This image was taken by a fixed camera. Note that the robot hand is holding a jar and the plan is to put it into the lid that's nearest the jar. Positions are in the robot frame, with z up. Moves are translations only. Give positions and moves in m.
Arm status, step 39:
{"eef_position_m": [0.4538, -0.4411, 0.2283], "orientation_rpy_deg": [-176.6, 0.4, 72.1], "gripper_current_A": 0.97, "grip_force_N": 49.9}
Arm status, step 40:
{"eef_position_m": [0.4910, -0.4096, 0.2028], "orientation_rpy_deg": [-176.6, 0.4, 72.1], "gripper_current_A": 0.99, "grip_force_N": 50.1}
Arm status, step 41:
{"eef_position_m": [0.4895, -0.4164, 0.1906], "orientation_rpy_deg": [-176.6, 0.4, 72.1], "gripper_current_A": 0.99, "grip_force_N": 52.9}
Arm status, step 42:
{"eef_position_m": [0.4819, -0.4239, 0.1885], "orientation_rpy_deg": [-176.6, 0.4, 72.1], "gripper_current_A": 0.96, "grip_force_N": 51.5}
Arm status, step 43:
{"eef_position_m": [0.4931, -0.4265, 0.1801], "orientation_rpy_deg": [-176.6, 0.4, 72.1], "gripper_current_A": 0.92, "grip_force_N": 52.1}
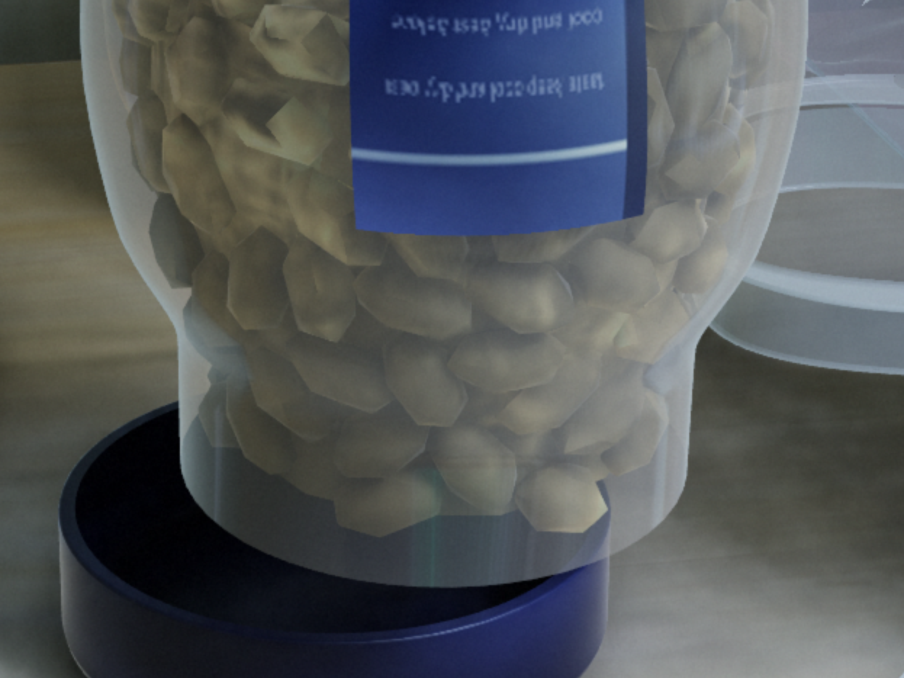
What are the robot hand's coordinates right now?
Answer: [0.4931, -0.4265, 0.1801]

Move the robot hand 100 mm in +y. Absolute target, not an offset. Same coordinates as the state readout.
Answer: [0.4931, -0.3265, 0.1801]

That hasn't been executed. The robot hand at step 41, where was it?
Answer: [0.4895, -0.4164, 0.1906]
